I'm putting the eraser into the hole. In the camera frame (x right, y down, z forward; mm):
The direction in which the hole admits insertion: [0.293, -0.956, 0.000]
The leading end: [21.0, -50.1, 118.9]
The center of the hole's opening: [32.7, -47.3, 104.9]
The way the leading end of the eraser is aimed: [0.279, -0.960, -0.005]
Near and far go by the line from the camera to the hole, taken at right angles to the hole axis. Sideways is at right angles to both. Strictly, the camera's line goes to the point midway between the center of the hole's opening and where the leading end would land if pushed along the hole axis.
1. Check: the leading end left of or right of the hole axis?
left
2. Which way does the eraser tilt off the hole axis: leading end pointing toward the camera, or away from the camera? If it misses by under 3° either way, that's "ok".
ok
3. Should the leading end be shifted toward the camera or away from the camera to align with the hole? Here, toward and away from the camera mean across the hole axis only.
toward
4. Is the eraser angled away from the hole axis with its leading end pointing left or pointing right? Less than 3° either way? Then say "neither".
neither
